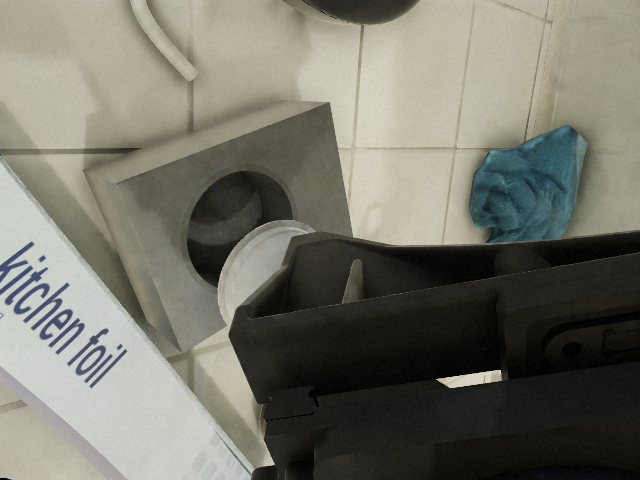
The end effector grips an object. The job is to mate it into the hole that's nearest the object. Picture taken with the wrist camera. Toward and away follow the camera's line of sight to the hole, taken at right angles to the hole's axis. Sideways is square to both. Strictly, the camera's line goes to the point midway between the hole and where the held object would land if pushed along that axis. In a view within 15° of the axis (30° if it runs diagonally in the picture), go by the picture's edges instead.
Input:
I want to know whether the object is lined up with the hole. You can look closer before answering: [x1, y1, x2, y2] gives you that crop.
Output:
[100, 130, 380, 410]
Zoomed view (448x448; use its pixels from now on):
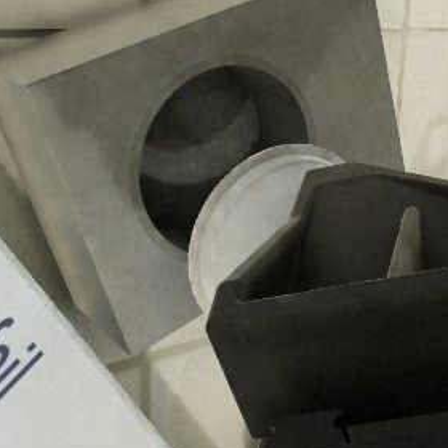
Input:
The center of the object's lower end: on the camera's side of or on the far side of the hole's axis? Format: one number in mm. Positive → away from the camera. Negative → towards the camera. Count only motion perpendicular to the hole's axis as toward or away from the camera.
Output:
-0.8
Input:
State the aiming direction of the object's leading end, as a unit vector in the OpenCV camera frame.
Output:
[-0.57, -0.27, 0.78]
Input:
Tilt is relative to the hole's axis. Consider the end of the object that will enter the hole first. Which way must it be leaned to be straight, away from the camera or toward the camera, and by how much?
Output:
Toward the camera, 4°
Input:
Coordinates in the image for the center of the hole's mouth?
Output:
(230,162)
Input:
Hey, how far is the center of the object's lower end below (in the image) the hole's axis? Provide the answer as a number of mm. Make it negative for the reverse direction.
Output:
+13.5
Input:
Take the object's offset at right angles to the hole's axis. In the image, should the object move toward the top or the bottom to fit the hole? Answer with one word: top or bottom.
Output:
top
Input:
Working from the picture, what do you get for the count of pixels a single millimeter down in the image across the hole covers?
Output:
3.5
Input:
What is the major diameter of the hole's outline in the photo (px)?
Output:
197 px
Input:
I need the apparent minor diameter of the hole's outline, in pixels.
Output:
163 px
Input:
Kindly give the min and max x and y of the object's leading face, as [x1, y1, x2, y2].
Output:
[187, 144, 367, 338]
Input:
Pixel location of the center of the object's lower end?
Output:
(284,243)
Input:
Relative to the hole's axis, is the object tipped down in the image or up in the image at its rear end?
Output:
Down
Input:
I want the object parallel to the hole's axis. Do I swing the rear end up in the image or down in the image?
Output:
Up
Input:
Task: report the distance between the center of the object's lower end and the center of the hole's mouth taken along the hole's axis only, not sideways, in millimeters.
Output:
36.9 mm
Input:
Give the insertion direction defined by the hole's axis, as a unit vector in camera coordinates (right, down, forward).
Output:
[-0.65, -0.24, 0.72]
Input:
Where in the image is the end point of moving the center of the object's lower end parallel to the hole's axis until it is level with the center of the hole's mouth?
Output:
(208,204)
